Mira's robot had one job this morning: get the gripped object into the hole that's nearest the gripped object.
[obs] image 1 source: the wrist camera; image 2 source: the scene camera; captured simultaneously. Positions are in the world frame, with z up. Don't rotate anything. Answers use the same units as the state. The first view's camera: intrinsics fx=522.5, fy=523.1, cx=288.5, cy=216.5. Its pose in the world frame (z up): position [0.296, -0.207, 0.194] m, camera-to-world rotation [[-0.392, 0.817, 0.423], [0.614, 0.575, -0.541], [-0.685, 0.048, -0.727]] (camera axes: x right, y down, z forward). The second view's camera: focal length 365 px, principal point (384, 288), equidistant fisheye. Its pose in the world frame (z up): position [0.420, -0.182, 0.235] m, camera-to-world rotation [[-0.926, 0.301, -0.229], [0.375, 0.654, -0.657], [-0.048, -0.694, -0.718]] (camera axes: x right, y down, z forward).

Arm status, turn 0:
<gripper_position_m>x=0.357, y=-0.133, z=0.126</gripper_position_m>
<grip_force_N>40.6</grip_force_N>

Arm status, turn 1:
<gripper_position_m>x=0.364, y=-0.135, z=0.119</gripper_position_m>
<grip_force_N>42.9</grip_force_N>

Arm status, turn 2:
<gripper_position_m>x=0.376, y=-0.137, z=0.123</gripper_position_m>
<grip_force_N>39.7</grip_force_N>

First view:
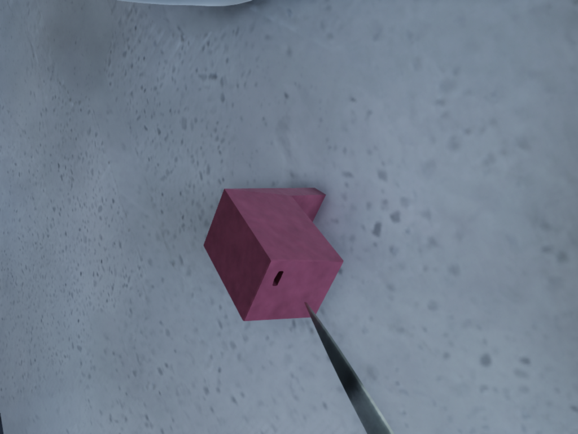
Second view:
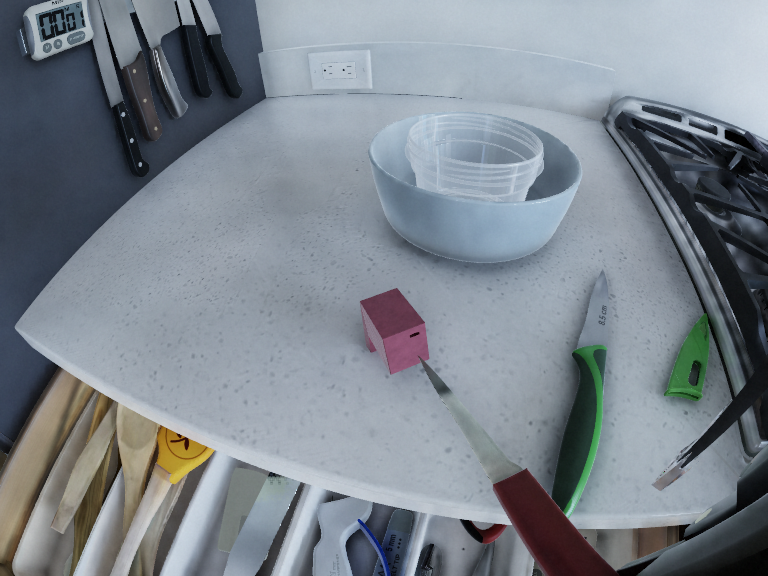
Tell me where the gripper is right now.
x=0.376, y=-0.137, z=0.123
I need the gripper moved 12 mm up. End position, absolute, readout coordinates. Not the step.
x=0.376, y=-0.137, z=0.135
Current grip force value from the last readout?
39.7 N
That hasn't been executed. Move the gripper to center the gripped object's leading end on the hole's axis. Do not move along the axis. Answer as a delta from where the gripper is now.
x=-0.002, y=-0.002, z=0.007
